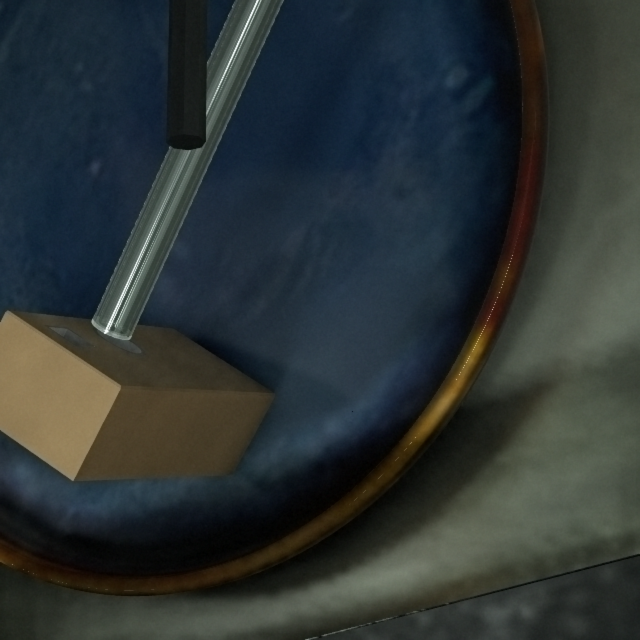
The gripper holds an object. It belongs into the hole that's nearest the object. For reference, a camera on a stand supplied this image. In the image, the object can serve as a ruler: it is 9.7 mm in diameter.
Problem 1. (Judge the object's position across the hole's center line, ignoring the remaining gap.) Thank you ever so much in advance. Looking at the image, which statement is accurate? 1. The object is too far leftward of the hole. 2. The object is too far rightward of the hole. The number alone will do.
1
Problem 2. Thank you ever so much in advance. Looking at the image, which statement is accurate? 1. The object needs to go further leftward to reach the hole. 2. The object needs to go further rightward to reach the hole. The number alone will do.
2
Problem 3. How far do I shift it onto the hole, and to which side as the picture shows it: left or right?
2.9 mm to the right
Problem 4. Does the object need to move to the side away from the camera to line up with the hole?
Yes
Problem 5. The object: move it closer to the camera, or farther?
Farther
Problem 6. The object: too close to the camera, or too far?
Too close
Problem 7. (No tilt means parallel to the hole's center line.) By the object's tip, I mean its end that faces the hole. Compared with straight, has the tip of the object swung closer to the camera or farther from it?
farther
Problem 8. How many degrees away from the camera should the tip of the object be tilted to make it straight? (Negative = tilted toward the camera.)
-4°
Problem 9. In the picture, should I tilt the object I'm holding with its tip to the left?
Yes
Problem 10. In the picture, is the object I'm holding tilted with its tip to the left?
No
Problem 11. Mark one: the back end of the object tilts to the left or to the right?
left
